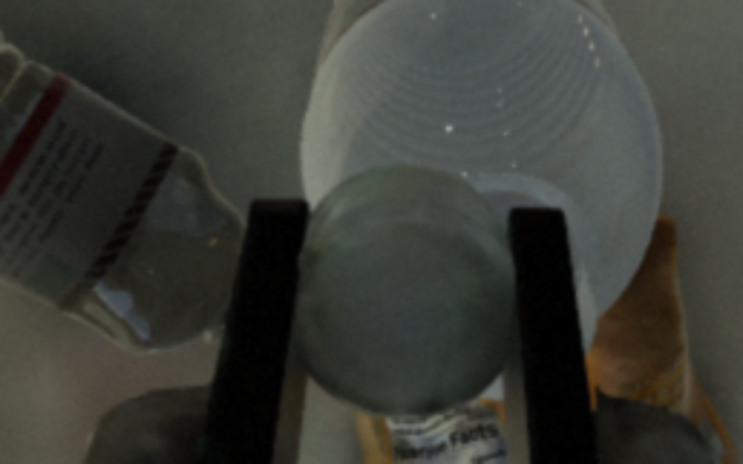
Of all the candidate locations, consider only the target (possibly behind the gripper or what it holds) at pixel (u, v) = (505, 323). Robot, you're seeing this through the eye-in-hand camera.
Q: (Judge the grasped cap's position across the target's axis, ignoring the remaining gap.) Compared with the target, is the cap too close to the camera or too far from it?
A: Too close

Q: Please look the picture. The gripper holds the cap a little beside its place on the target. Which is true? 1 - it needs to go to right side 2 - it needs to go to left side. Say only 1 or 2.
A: 1

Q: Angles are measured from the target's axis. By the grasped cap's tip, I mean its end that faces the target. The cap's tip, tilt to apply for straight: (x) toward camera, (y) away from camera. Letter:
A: x

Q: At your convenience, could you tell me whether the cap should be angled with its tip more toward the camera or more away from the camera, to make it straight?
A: Toward
